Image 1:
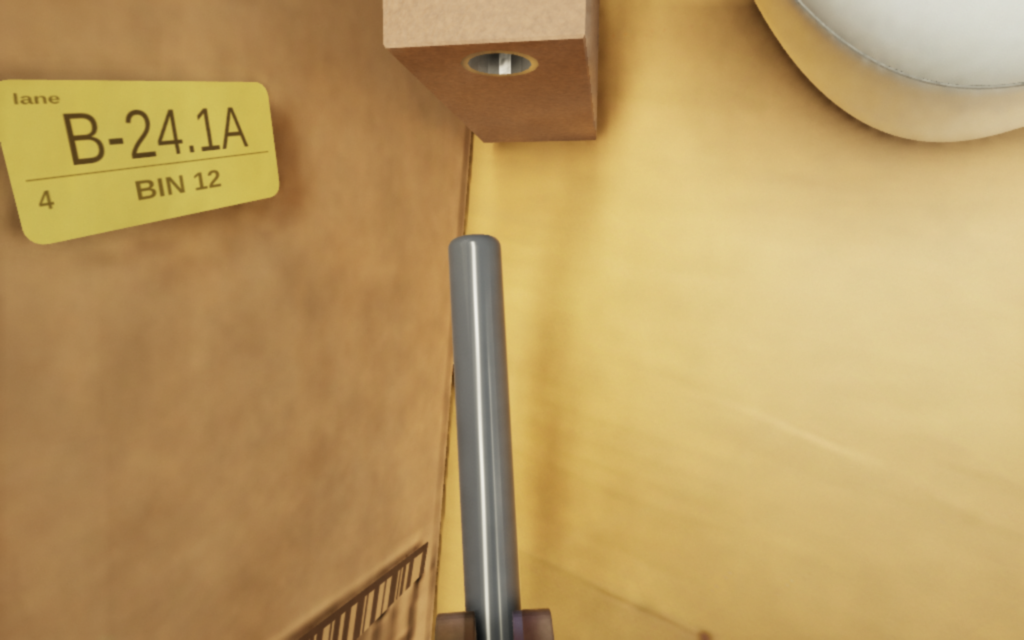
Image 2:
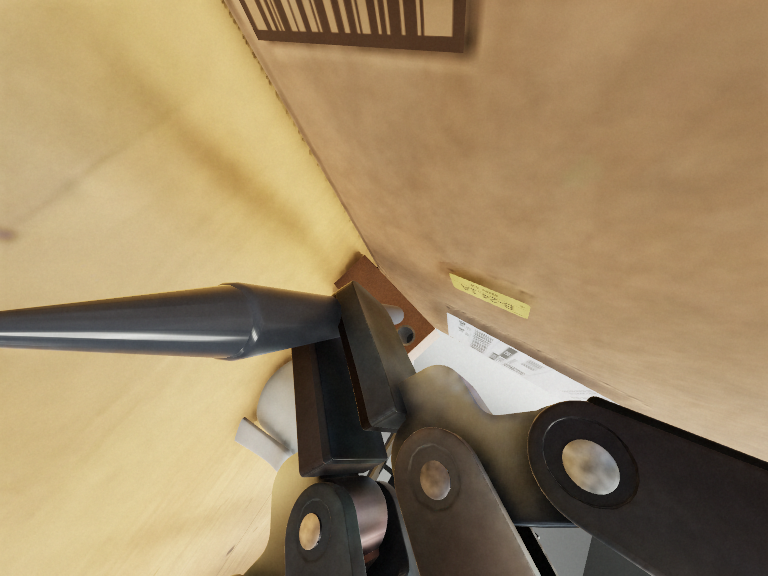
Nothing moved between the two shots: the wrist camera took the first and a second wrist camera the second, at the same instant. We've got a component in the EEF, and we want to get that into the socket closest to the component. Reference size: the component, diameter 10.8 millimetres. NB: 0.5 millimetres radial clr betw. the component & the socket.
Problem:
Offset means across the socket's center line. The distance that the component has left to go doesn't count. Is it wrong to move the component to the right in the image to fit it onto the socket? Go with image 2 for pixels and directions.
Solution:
Yes

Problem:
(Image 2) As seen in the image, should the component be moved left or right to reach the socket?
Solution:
Left

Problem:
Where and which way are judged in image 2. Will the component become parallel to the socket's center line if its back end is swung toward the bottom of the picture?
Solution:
no

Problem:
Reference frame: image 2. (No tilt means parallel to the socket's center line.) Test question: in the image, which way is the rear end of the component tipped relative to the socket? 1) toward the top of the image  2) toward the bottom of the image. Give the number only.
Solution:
2

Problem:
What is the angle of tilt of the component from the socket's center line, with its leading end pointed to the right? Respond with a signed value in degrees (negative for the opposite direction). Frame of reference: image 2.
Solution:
-2

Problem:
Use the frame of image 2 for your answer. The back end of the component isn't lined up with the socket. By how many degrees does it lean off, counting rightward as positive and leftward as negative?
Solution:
+2°

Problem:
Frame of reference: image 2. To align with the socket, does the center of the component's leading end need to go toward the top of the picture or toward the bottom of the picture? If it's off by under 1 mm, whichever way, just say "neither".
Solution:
down

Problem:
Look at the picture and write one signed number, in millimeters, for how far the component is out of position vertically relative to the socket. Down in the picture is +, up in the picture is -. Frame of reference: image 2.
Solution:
-8.3 mm
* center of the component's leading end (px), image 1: (474, 238)
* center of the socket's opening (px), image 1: (499, 64)
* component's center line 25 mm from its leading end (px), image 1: (480, 359)
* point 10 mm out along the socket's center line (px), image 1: (499, 118)
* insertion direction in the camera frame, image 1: [0.01, -1.00, -0.09]
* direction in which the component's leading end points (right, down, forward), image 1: [-0.06, -0.99, 0.10]
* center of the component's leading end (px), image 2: (395, 314)
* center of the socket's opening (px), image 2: (405, 335)
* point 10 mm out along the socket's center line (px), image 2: (402, 333)
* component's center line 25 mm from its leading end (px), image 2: (386, 315)
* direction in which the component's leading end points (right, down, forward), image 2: [0.23, 0.10, 0.97]
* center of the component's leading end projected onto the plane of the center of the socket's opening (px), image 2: (406, 323)
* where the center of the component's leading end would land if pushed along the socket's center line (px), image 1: (474, 75)
